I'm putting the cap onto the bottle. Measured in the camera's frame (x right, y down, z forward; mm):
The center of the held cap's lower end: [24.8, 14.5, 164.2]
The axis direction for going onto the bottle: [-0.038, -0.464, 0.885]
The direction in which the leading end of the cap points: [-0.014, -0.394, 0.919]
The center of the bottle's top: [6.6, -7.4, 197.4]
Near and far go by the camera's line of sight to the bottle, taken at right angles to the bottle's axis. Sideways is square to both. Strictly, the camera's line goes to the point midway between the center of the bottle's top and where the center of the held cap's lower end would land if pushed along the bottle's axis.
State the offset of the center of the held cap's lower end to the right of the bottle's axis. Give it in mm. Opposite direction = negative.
15.2
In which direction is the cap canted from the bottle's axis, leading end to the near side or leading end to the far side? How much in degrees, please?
far side, 5°
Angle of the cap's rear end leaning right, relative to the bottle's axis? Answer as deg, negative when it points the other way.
0
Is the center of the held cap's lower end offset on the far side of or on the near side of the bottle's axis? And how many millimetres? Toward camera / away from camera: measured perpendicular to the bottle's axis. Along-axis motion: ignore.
far side, 7.8 mm
